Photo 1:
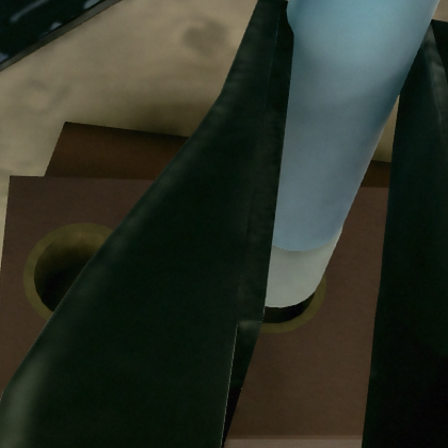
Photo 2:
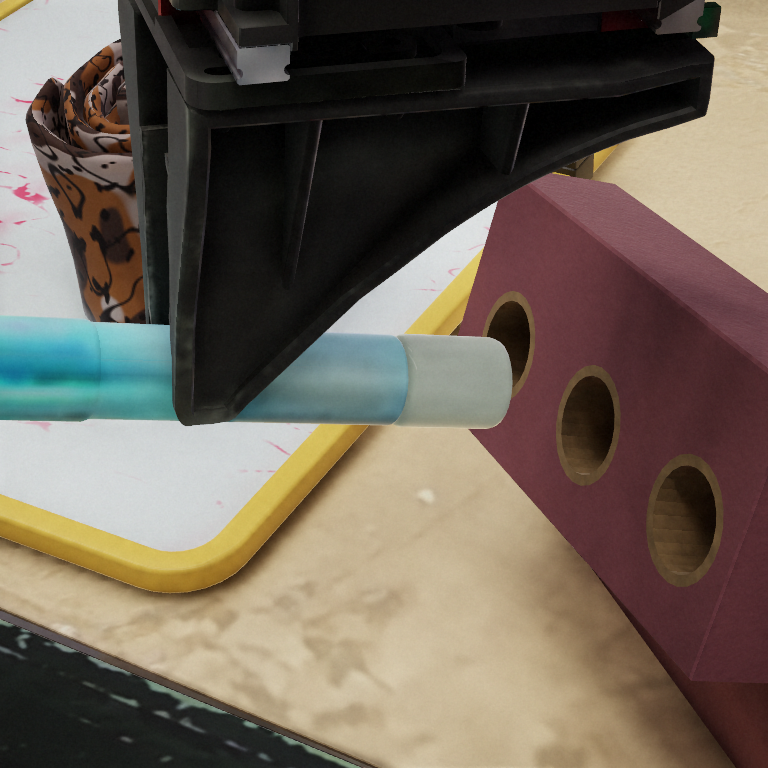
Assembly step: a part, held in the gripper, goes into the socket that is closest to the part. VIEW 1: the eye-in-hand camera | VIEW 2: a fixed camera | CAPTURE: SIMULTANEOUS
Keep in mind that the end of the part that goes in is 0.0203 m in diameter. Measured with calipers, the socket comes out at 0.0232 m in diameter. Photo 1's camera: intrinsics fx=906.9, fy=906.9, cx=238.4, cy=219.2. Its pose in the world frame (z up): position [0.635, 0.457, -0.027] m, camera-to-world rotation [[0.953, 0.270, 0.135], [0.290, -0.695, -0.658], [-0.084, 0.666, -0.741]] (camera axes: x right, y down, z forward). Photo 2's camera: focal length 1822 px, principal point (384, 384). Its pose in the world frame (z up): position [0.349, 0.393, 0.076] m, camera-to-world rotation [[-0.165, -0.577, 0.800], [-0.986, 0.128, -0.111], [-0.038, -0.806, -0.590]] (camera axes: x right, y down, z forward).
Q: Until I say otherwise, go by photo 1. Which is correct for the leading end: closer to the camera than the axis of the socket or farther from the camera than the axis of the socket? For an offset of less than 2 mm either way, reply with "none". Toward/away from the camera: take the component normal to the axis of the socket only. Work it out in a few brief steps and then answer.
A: Photo 1: leading end at (273, 268), socket at (270, 279)
Photo 2: leading end at (495, 383), socket at (587, 425)
Let g be the gap along the axis, d the offset away from photo 1's camera, and s the offset to the right in photo 1
s ≈ -0.1 mm
In photo 1 it looks 2.5 mm out along the axis: 0.4 g + 0.92 d = 2.5
In photo 2 it looks 21.3 mm out along the axis: 0.85 g + 0.36 d + 0.38 s = 21.3
Solving: g = 29.4 mm, d = -10.0 mm
Final answer: closer
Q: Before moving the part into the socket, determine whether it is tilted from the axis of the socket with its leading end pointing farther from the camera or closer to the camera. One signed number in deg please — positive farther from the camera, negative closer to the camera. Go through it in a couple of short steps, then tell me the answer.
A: If it were straight, the part would be seen about 24° from end-on
It's seen about 29° from end-on
Its tail end leans 29 - 24 = 5° farther from the camera, so its leading end points closer to the camera
Final answer: -5
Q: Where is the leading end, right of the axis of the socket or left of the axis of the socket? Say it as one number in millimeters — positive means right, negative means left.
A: -0.1
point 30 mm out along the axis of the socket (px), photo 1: (289, 227)
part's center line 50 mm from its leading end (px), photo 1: (318, 131)
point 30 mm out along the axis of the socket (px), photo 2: (474, 413)
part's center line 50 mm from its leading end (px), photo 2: (284, 376)
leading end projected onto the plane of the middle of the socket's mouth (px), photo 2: (606, 395)
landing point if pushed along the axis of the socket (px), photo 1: (256, 314)
